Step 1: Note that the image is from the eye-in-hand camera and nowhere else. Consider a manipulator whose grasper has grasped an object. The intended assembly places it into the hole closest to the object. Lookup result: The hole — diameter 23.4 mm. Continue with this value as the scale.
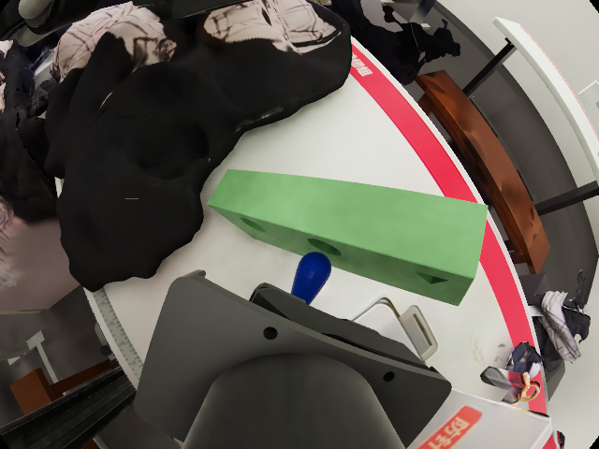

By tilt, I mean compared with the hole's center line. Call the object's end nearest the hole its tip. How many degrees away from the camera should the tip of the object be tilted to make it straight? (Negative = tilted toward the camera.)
14.6°
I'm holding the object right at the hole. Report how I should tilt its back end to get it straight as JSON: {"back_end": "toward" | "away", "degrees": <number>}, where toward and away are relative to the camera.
{"back_end": "toward", "degrees": 14.6}
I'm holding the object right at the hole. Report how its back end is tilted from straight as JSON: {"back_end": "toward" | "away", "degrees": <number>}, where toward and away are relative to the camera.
{"back_end": "away", "degrees": 14.6}
